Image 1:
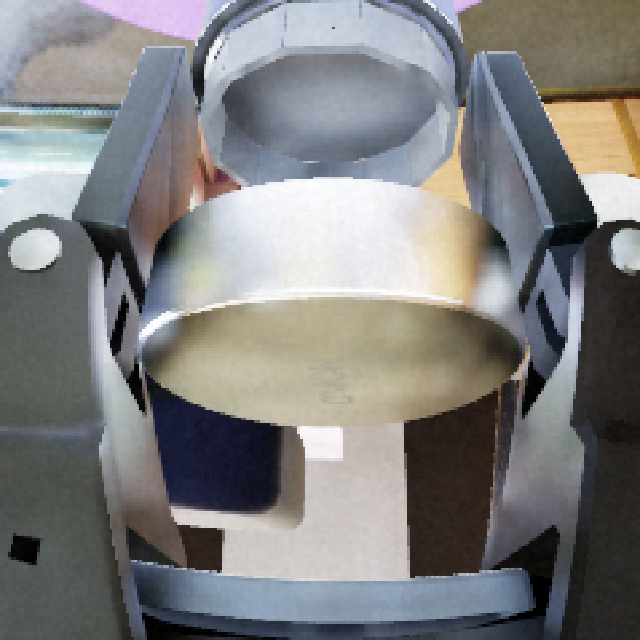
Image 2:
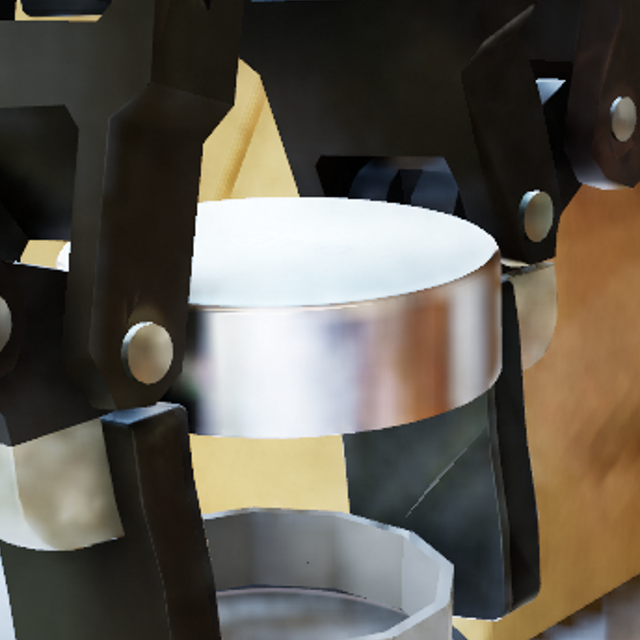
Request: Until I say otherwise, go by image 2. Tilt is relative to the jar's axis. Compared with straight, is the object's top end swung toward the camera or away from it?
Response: The top end is swung away from the camera.

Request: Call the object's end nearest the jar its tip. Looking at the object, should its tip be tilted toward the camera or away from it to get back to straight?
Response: away

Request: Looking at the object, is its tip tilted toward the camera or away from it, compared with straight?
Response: toward

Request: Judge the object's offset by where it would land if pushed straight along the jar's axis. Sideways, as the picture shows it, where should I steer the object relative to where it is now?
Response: Further left

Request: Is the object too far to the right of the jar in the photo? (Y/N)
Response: Y

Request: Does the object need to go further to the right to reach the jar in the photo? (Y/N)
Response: N

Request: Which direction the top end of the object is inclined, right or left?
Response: It is inclined to the left.
